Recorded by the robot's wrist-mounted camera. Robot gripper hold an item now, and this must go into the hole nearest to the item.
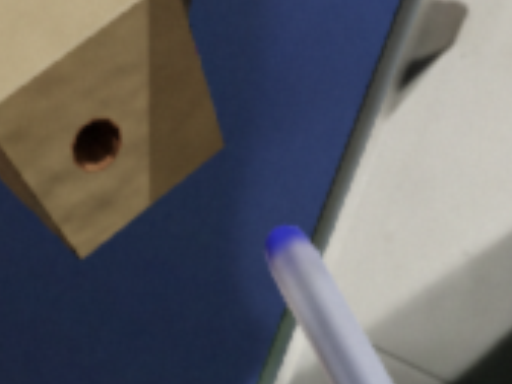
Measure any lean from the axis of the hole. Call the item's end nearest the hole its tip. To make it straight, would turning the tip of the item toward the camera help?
Yes

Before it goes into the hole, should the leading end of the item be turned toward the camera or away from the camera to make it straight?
toward

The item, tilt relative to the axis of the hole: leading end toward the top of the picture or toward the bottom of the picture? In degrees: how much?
up, 15 degrees

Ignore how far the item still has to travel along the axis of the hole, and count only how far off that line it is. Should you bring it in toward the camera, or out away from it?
In toward the camera

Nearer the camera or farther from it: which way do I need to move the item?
Nearer the camera.
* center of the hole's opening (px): (97,145)
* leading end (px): (280,237)
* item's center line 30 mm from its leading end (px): (356,374)
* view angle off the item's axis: 51 degrees
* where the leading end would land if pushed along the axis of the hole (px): (147,108)
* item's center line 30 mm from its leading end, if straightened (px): (401,353)
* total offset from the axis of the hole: 11.4 mm
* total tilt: 18 degrees
